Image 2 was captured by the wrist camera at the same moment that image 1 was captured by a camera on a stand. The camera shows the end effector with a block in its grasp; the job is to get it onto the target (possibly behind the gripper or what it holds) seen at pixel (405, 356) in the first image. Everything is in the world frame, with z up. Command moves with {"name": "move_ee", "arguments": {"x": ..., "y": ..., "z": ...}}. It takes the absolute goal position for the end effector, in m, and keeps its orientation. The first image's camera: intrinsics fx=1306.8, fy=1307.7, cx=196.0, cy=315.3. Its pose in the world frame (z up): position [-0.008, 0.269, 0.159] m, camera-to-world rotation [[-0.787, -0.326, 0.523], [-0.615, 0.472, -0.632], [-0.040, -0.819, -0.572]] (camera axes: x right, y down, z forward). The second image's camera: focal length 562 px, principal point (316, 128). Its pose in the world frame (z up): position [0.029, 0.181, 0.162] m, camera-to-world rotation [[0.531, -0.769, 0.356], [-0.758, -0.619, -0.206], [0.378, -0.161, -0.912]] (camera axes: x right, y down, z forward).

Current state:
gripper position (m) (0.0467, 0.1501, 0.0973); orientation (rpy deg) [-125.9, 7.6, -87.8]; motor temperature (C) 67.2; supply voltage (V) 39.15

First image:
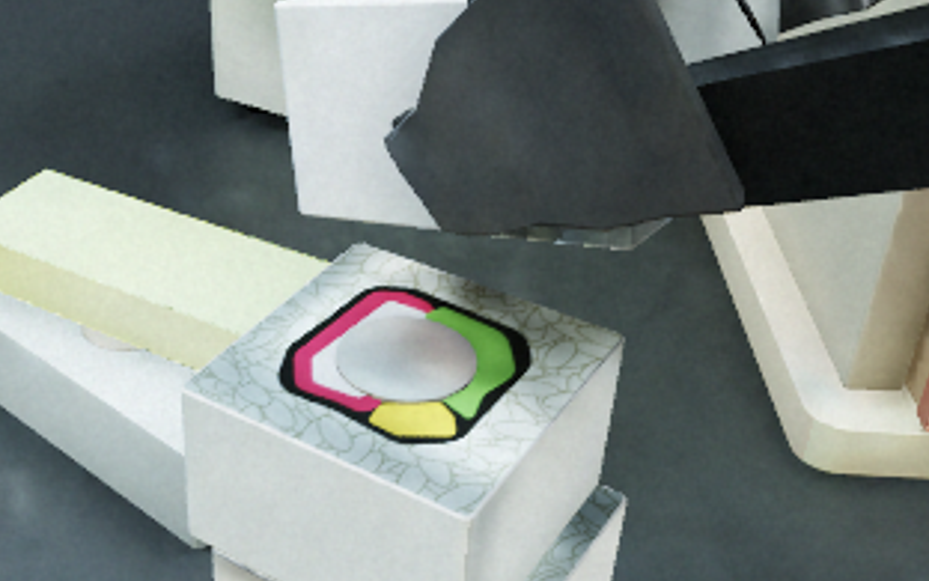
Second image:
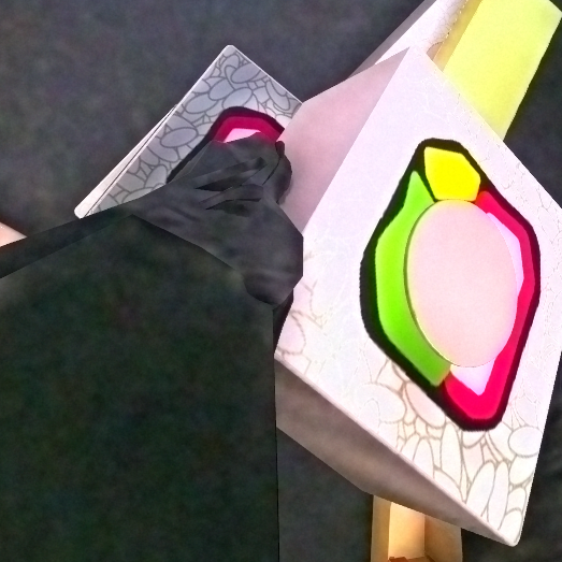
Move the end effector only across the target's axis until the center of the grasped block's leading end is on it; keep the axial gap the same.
{"name": "move_ee", "arguments": {"x": 0.0546, "y": 0.1625, "z": 0.0973}}
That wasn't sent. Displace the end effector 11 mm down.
{"name": "move_ee", "arguments": {"x": 0.0467, "y": 0.1501, "z": 0.0863}}
